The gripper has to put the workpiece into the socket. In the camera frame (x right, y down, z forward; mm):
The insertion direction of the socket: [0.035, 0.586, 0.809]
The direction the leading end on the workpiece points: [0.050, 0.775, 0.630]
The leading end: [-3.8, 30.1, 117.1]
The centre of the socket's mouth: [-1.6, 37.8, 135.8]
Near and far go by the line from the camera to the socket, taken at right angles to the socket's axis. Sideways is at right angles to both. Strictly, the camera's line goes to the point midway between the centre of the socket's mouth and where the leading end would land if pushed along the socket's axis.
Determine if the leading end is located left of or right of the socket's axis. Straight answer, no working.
Left
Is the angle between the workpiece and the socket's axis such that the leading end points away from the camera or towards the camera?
Towards
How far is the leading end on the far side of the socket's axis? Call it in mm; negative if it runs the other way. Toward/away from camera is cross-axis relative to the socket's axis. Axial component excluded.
-4.5
